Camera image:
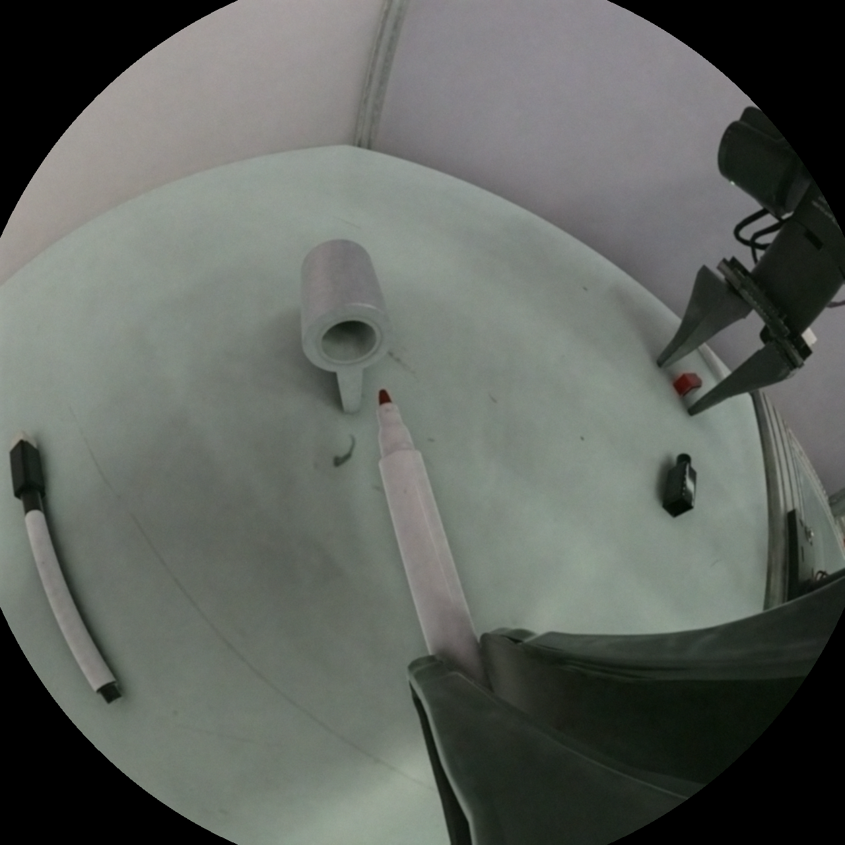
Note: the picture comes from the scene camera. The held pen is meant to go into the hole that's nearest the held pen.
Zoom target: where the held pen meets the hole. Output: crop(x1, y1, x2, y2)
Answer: crop(230, 270, 530, 570)
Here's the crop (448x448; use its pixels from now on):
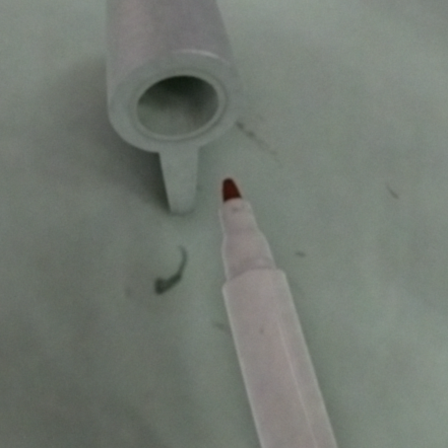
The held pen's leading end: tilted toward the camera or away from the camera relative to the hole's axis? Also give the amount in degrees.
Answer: 0°
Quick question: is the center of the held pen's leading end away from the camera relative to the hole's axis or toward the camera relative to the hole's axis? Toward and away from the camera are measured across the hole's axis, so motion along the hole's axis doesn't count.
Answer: Away
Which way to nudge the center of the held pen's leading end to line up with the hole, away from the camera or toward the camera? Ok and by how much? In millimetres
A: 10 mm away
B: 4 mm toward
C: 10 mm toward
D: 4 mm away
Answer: B
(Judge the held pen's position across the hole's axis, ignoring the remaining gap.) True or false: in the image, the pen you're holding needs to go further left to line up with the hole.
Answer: True
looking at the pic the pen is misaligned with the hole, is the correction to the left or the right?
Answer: to the left
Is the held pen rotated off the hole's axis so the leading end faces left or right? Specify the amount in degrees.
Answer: Right, 1°
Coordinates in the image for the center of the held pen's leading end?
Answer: (227, 180)
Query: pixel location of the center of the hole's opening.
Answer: (178, 107)
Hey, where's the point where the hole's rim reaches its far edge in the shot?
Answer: (185, 134)
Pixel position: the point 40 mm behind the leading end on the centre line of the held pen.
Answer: (295, 432)
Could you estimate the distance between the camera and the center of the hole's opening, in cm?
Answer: 8.3 cm
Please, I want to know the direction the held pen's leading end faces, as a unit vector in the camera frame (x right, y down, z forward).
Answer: [-0.27, -0.84, 0.47]
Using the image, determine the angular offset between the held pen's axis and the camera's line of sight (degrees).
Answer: 55°
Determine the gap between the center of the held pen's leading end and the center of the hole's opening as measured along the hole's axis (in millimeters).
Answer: 15 mm
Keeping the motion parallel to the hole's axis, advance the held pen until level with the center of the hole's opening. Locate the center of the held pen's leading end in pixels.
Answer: (210, 114)
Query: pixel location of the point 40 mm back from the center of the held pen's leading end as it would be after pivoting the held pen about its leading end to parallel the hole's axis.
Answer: (298, 432)
